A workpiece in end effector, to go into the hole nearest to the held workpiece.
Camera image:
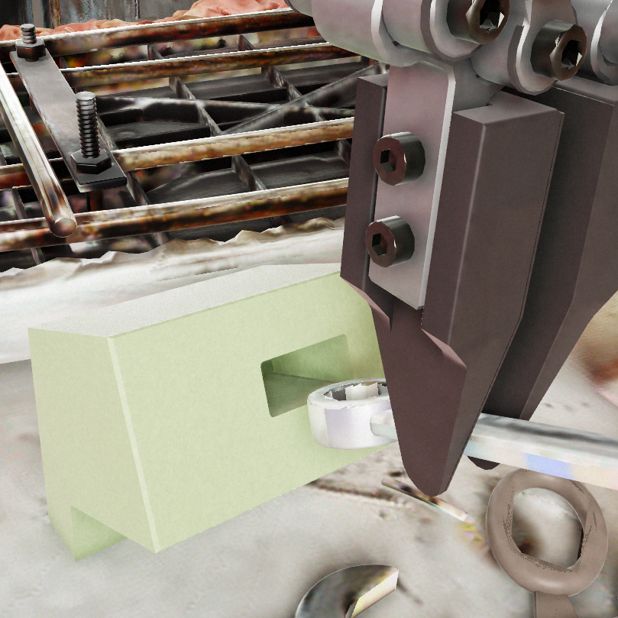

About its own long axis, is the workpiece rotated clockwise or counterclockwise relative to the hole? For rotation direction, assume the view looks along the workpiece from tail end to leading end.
Clockwise
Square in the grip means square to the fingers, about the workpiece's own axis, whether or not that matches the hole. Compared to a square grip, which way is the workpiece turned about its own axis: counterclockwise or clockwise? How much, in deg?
Clockwise, 3°
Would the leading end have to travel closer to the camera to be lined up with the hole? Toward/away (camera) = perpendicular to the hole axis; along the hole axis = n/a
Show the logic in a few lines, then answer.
Leading end at (329, 405), hole at (309, 374)
Gap along the axis ≈ 13.9 mm
Pushed straight in, it lands at (283, 396)
Its miss has a component of 21.5 px closer to the camera
Scale that way ≈ 4.12 px/mm
Offset = 21.5 / 4.12 = 5.2 mm
Answer: No
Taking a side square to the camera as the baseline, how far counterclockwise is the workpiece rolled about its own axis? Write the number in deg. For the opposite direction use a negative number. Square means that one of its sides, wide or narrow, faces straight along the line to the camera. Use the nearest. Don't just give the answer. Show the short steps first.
Across its leading end, its midline runs from (326, 385) to (332, 425)
Square to the camera, that would run from (332, 384) to (325, 426)
So it's rolled about 23° counterclockwise
Answer: 23
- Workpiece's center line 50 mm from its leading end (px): (569, 449)
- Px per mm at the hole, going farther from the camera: 4.0
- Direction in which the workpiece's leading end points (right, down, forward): [-0.58, -0.03, 0.81]
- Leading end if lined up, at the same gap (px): (355, 381)
